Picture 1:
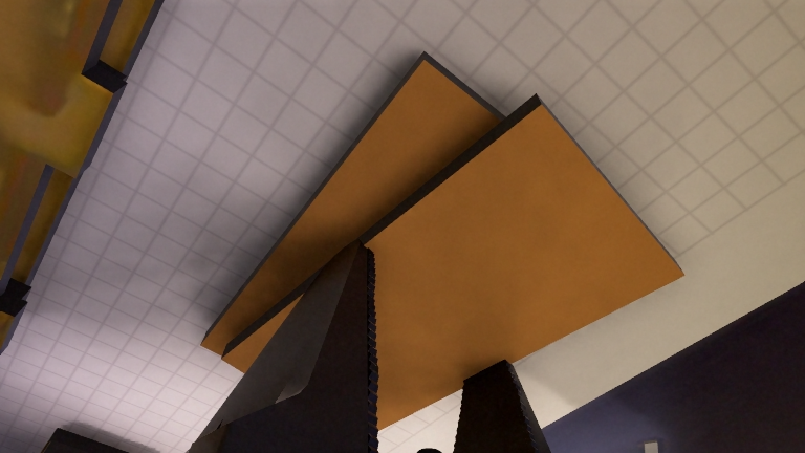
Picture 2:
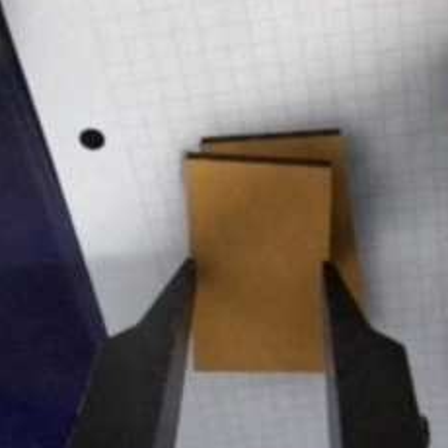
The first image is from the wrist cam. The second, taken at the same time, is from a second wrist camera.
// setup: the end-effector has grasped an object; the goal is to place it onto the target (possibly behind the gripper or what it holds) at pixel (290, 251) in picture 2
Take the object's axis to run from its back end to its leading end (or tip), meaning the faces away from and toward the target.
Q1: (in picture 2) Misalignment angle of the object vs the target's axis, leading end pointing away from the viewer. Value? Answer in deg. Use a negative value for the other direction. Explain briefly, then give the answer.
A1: If it were straight, the object would be seen about 42° from end-on
It's seen about 43° from end-on
Its back end leans 43 - 42 = 1° away from the viewer, so its leading end points toward the viewer
Final answer: -1

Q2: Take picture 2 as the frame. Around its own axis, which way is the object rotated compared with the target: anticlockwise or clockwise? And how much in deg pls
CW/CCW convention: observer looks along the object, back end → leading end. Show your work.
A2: Across its leading end, its midline runs from (191,264) to (331,268)
Matched to the target, that would run from (192,272) to (331,260)
So it's rolled about 8° clockwise
Final answer: 8 degrees clockwise

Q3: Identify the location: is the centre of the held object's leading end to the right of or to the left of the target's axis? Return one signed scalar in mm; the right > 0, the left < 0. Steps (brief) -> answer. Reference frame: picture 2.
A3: Leading end at (261,266), target at (290,251)
Gap along the axis ≈ 1.1 mm
Pushed straight on, it lands at (261,263)
Its miss has a component of 28.6 px to the left
Scale that way ≈ 4.31 px/mm
Offset = 28.6 / 4.31 = 6.6 mm
Final answer: -6.6

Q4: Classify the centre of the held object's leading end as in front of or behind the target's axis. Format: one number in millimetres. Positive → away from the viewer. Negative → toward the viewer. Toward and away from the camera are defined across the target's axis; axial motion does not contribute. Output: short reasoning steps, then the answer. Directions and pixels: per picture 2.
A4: Picture 2: leading end at (261,266), target at (290,251)
Picture 1: leading end at (424,304), target at (375,286)
Let g be the gap along the axis, d the offset away from picture 2's camera, and s the offset to the right in picture 2
s ≈ -6.6 mm
In picture 2 it looks 3.4 mm out along the axis: 0.66 g + 0.75 d + 0.02 s = 3.4
In picture 1 it looks 1.8 mm out along the axis: 0.69 g - 0.55 d - 0.47 s = 1.8
Solving: g = 1.1 mm, d = 3.7 mm
Final answer: +3.7

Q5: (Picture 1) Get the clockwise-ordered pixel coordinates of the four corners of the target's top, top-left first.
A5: (429,53), (619,214), (346,418), (186,343)

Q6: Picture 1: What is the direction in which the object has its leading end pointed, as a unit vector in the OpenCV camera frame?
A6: [0.02, -0.59, 0.80]

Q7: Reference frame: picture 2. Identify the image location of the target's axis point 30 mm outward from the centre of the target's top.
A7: (292,358)

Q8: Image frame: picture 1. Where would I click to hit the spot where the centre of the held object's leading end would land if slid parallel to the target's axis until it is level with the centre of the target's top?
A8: (424,298)

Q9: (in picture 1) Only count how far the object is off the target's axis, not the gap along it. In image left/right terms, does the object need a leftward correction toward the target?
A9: Yes
